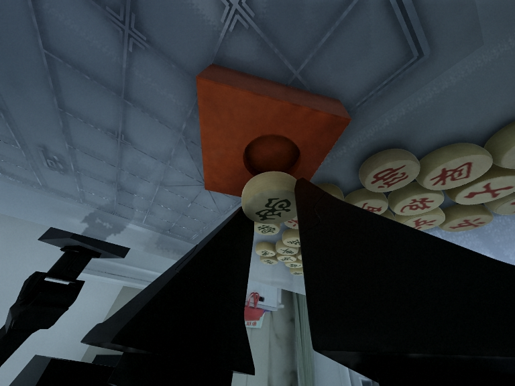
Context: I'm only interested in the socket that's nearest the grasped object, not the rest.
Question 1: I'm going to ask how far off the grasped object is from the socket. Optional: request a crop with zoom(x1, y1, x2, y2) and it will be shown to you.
zoom(190, 90, 330, 230)
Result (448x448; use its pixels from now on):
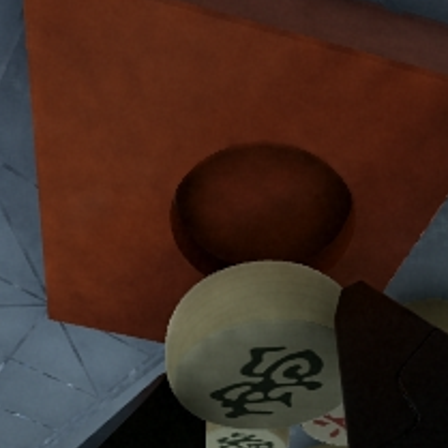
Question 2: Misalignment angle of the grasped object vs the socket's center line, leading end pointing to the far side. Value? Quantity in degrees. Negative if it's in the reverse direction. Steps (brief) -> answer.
If it were straight, the grasped object would be seen about 49° from end-on
It's seen about 49° from end-on
Its back end leans 49 - 49 = 0°
=> 0
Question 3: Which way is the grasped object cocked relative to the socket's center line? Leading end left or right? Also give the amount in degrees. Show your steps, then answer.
Leading end at (260,326)
10 mm back along its center line: (265,367)
If it were straight, that would be at (258,368)
The difference has a component of 7.0 px right
At about 5.55 px/mm, that's 7.0 / 5.55 = 1.3 mm
Its back end leans asin(1.3 / 10) = 7° that way, so its leading end points left
=> left, 7°
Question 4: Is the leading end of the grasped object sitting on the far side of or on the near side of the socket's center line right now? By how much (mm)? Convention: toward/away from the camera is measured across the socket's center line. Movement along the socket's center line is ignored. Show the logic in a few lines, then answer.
Leading end at (260,326), socket at (260,227)
Gap along the axis ≈ 18.3 mm
Pushed straight in, it lands at (264,262)
Its miss has a component of 34.9 px to the far side
Scale that way ≈ 3.69 px/mm
Offset = 34.9 / 3.69 = 9.5 mm
=> far side, 9.5 mm
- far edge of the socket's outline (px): (257,292)
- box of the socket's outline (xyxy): [170, 142, 355, 292]
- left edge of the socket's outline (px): (170,223)
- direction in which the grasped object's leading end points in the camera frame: [-0.03, -0.75, 0.66]
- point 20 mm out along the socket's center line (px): (256,298)
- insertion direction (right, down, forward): [0.10, -0.76, 0.64]
